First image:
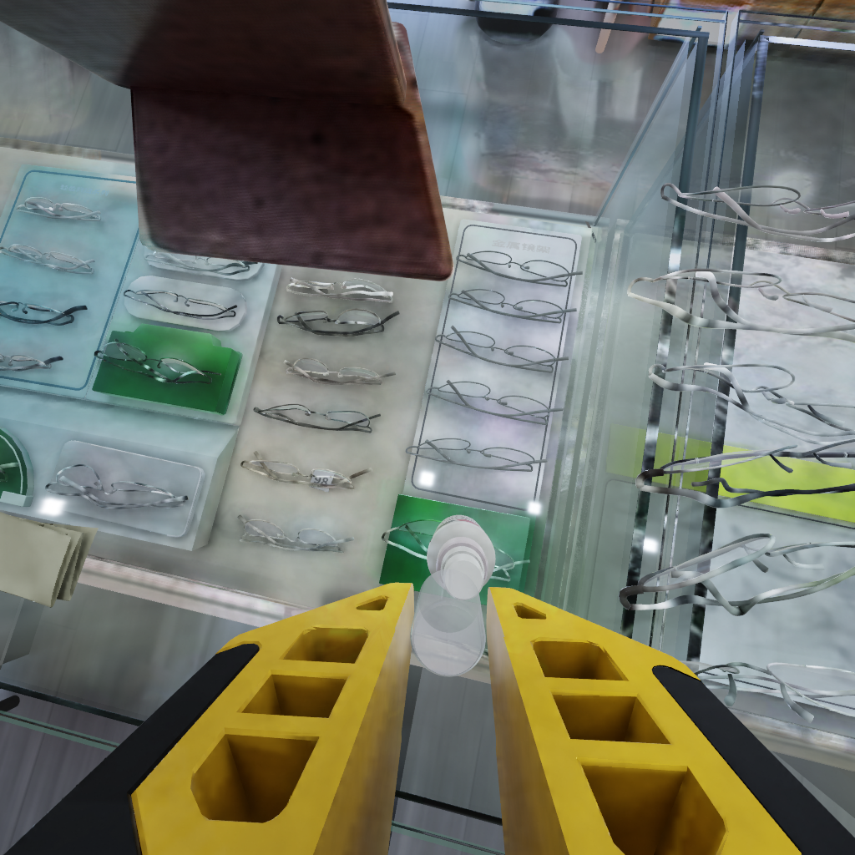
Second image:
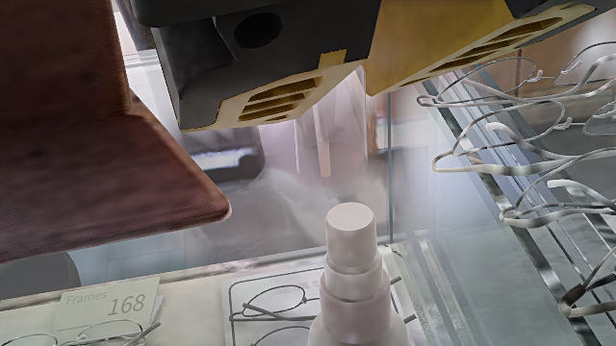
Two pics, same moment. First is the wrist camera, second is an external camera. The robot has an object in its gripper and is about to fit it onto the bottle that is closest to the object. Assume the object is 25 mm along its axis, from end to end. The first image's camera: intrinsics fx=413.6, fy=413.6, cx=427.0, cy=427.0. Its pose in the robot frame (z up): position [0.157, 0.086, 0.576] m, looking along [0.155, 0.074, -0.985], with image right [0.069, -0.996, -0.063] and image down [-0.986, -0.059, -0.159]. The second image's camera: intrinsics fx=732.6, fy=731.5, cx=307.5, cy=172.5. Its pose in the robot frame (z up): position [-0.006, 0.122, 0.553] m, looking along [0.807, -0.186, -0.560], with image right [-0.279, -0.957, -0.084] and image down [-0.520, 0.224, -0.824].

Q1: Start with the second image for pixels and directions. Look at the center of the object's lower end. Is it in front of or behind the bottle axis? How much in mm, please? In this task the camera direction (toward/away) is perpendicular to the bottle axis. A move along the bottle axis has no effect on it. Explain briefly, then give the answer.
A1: Leading end at [331, 163], bottle at [349, 216]
Gap along the axis ≈ 18.2 mm
Pushed straight on, it lands at [336, 225]
Its miss has a component of 8.1 px toward the viewer
Scale that way ≈ 2.52 px/mm
Offset = 8.1 / 2.52 = 3.2 mm
So: in front, 3.2 mm

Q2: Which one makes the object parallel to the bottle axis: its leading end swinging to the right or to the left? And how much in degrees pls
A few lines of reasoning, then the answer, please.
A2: Leading end at [331, 163]
10 mm back along its center line: [330, 127]
If it were straight, that would be at [329, 125]
The difference has a component of 1.0 px to the right
At about 4.52 px/mm, that's 1.0 / 4.52 = 0.2 mm
Its back end leans asin(0.2 / 10) = 1° that way, so its leading end points to the left
So: right, 1 degree

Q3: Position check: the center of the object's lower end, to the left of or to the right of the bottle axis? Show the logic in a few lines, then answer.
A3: Leading end at [331, 163], bottle at [349, 216]
Gap along the axis ≈ 18.2 mm
Pushed straight on, it lands at [336, 225]
Its miss has a component of 13.6 px to the left
Scale that way ≈ 4.08 px/mm
Offset = 13.6 / 4.08 = 3.3 mm
So: left

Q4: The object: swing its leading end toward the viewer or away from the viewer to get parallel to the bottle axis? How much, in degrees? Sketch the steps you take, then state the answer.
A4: If it were straight, the object would be seen about 57° from end-on
It's seen about 53° from end-on
Its back end leans 57 - 53 = 4° toward the viewer, so its leading end points away from the viewer
So: toward, 4 degrees

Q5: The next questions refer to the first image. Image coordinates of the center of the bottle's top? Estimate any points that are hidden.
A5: [463, 579]

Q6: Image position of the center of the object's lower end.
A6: [449, 600]

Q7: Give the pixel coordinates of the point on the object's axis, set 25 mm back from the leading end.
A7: [447, 639]

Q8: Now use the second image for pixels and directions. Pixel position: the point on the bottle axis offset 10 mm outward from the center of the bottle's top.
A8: [347, 183]

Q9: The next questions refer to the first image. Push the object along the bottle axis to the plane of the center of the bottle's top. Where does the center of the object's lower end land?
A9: [449, 585]
